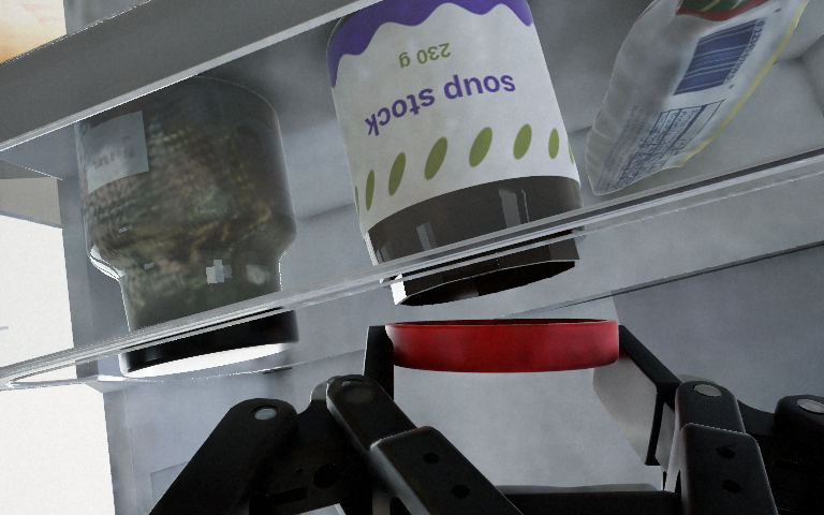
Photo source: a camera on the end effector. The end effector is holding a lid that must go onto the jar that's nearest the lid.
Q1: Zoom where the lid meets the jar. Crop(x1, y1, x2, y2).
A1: crop(320, 110, 690, 480)
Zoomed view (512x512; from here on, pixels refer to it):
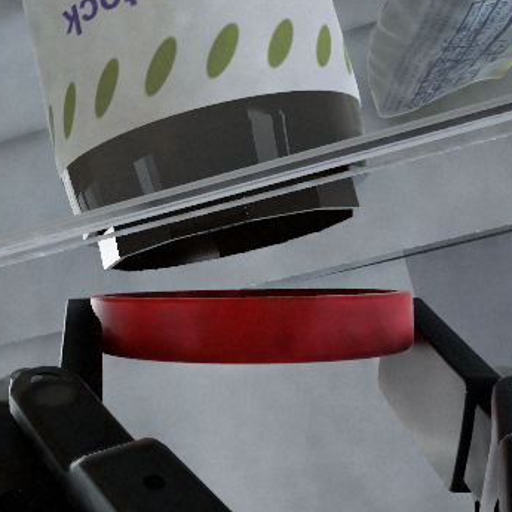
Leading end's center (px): (246, 292)
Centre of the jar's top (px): (231, 243)
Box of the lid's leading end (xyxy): [90, 288, 412, 298]
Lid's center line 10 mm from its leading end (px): (248, 342)
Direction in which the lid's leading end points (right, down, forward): [-0.02, -1.00, 0.09]
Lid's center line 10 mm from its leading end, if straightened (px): (257, 341)
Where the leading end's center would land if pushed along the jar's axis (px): (234, 237)
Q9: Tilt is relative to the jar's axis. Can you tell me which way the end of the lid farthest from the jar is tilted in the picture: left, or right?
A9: Left
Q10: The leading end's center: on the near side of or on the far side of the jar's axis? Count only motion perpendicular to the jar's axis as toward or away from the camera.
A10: Near side
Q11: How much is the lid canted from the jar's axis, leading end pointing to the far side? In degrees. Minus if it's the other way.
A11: -4
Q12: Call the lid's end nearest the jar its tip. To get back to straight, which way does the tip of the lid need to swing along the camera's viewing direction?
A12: Away from the camera
